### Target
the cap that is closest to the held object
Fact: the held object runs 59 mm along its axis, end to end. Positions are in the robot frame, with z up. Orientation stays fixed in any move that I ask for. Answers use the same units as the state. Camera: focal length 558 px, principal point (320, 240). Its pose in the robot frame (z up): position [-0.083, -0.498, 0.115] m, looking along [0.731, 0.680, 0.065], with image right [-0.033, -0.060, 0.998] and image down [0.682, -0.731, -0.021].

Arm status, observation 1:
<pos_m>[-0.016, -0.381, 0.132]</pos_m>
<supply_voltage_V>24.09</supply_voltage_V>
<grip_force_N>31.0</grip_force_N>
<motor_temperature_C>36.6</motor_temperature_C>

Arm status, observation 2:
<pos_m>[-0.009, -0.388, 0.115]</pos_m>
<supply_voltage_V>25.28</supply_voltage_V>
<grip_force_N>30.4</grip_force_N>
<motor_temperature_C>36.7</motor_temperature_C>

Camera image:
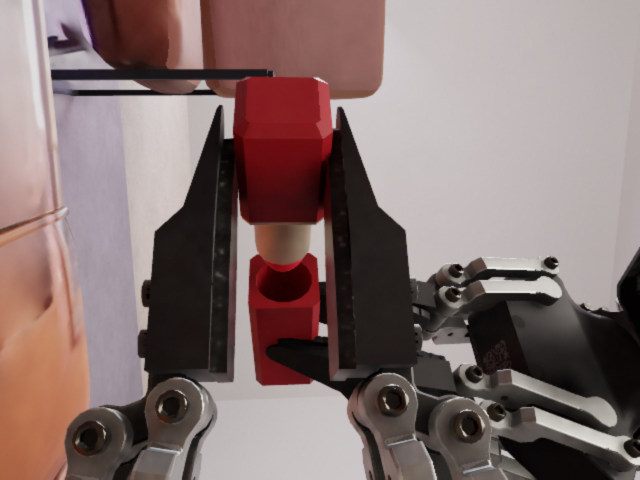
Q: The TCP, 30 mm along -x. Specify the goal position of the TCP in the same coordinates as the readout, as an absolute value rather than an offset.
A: [-0.039, -0.388, 0.115]

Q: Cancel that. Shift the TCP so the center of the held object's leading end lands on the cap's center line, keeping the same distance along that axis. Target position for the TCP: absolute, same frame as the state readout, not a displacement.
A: [-0.009, -0.392, 0.115]

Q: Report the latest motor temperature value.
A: 36.7 C
